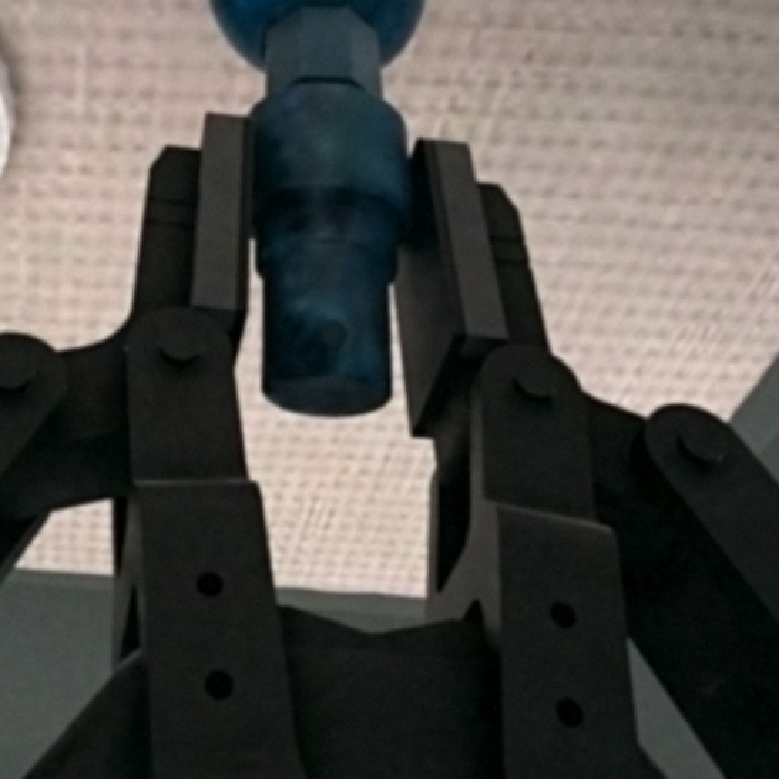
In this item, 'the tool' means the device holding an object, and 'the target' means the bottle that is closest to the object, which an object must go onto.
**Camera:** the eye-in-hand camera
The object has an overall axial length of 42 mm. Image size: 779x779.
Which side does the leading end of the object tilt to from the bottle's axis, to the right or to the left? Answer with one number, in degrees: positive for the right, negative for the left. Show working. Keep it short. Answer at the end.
Leading end at [325, 127]
30 mm back along its center line: [321, 312]
If it were straight, that would be at [332, 286]
The difference has a component of 12.5 px to the left
At about 7.55 px/mm, that's 12.5 / 7.55 = 1.7 mm
Its rear end leans asin(1.7 / 30) = 3° that way, so its leading end points to the right
Answer: 3

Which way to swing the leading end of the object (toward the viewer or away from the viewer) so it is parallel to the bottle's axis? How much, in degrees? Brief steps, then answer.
If it were straight, the object would be seen about 44° from end-on
It's seen about 56° from end-on
Its rear end leans 56 - 44 = 12° away from the viewer, so its leading end points toward the viewer
Answer: 12 degrees away

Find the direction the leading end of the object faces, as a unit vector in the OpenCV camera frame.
[0.06, -0.83, 0.56]

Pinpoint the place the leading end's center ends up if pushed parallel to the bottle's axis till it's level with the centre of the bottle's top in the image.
[324, 110]
